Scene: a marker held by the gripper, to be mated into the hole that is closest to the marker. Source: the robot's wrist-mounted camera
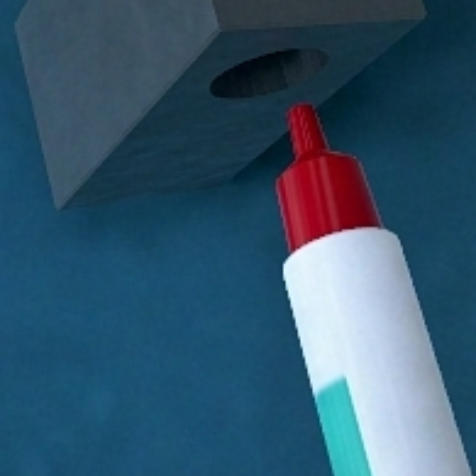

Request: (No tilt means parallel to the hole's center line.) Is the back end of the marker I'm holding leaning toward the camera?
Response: Yes.
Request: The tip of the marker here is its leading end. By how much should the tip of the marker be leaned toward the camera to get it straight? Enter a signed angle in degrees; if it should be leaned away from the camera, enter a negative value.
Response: 11.9°
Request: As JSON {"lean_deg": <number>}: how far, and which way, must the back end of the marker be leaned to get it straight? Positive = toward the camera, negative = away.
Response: {"lean_deg": -11.9}
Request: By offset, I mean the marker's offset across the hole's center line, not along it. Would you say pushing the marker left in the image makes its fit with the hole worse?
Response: No
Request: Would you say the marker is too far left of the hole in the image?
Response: No
